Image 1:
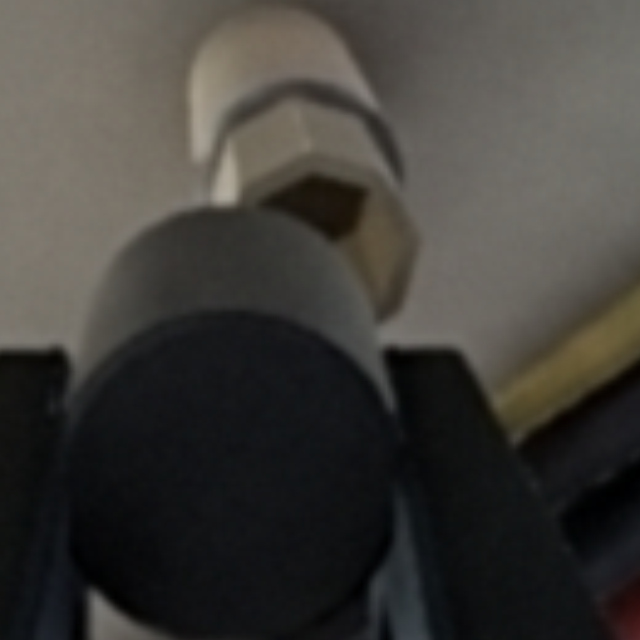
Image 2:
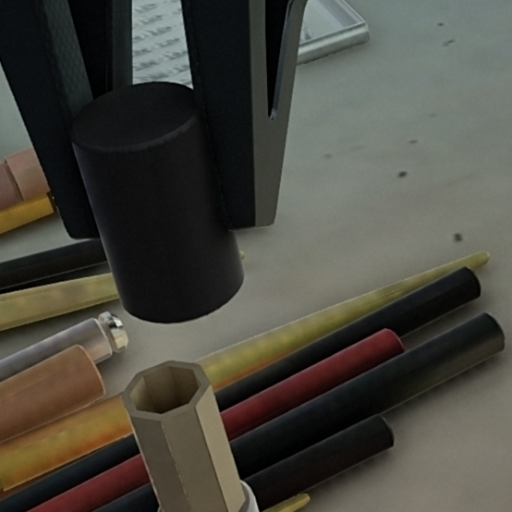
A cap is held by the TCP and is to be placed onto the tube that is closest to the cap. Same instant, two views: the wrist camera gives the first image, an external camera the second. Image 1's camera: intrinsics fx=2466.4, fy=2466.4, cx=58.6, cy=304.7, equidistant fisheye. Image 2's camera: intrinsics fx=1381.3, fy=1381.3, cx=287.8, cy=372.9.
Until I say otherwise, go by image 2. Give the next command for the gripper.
Move the cap 7.0 mm left. Then push it straight on.
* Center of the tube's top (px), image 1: (319, 251)
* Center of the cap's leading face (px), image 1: (229, 345)
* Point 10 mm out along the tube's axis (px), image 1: (328, 284)
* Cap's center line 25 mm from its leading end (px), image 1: (228, 464)
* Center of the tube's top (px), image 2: (165, 389)
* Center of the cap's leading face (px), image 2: (183, 287)
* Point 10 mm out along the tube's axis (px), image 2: (149, 339)
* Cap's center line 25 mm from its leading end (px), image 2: (142, 139)
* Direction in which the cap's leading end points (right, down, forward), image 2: [0.17, 0.76, 0.62]
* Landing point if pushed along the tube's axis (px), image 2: (209, 377)
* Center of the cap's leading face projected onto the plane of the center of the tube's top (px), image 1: (223, 284)

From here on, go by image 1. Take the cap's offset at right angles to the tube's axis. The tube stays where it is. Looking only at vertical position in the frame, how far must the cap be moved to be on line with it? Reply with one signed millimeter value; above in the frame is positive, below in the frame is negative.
+2.4 mm

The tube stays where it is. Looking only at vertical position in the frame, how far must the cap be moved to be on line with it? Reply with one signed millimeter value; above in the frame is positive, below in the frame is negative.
+2.4 mm

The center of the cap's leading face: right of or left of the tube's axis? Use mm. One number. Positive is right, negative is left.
-6.6

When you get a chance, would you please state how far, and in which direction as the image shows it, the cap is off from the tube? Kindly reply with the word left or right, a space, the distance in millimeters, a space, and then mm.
left 6.6 mm
